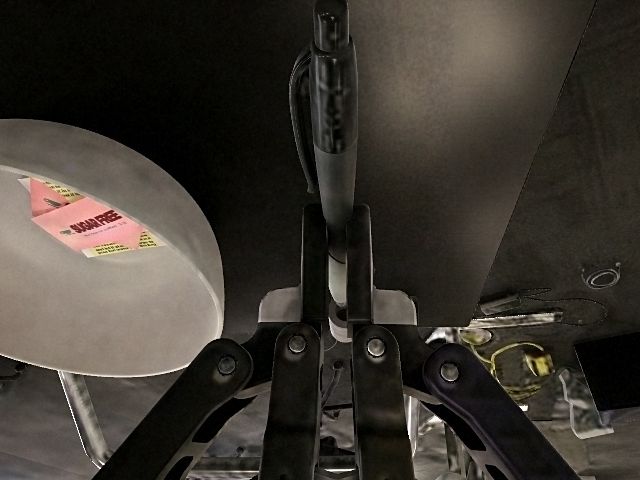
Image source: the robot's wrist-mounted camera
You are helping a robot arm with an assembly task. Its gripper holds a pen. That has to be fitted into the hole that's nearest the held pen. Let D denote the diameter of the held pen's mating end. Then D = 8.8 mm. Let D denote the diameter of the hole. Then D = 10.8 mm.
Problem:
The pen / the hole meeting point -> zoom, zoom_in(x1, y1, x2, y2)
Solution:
zoom_in(290, 260, 390, 360)
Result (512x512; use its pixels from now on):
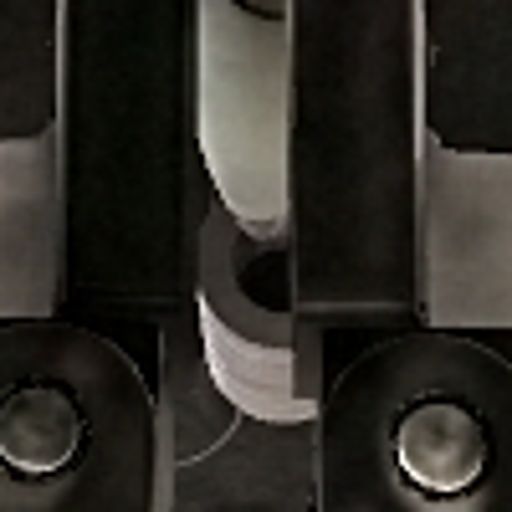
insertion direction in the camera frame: [0.05, 0.41, 0.91]

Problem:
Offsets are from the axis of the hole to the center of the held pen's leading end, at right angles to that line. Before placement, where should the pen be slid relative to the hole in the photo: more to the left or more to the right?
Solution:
It should be slid more to the right.

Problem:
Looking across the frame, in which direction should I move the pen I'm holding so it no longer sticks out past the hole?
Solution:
To the right.
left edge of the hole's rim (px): (230, 261)

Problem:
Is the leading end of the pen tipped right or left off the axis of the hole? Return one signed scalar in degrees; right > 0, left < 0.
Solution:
0.1

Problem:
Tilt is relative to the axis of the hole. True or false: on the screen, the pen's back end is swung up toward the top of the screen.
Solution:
True

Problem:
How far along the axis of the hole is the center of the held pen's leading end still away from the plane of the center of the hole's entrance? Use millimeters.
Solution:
Unclear when looking along the axis: probably 11 to 34 mm. A side view would settle it.
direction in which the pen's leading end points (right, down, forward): [0.05, 0.47, 0.88]

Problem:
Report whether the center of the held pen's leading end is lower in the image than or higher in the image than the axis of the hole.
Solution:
lower
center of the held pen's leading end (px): (260, 217)
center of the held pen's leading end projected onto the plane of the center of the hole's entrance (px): (262, 283)
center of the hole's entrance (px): (284, 260)
